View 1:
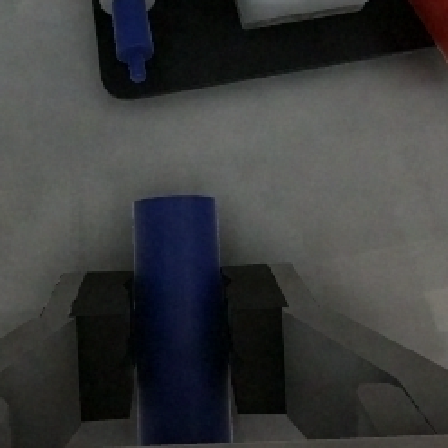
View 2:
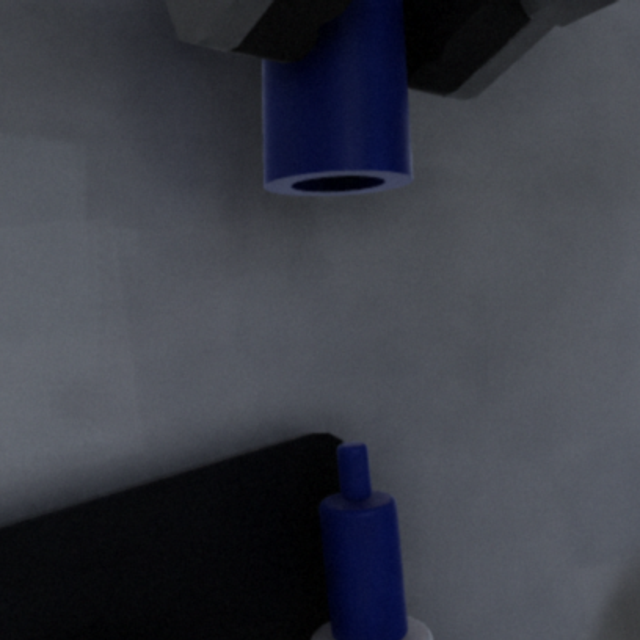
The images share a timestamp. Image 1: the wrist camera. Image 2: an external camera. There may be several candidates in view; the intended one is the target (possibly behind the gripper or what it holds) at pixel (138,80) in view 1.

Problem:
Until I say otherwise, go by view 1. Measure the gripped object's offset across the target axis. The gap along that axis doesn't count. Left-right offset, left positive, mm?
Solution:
-3.9 mm
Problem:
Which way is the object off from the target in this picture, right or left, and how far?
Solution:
Right, 3.9 mm
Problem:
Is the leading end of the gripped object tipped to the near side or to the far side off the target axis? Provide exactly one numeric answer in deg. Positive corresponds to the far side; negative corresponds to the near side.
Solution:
-1
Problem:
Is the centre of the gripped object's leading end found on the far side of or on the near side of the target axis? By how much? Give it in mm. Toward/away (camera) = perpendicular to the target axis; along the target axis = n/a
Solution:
7.5 mm to the near side
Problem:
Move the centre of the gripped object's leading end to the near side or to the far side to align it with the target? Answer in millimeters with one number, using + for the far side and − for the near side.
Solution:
7.5
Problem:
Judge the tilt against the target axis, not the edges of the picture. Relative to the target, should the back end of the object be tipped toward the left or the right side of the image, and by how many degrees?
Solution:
Toward the right side, 7 degrees
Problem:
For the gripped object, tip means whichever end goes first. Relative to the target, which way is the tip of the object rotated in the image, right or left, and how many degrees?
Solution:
Right, 7 degrees
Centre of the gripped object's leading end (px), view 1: (174, 201)
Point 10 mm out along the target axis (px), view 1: (143, 112)
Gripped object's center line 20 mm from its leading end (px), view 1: (179, 304)
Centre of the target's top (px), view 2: (351, 443)
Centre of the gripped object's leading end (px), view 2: (338, 184)
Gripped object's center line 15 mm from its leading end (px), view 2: (333, 66)
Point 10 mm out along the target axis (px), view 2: (343, 373)
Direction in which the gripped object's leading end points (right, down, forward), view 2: [0.04, 1.00, 0.00]
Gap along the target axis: 35.4 mm
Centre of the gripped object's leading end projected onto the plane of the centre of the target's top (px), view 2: (369, 455)
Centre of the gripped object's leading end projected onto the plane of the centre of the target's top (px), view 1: (150, 65)
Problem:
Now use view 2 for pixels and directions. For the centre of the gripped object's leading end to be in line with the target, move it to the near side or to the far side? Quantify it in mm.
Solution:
8.2 mm to the far side
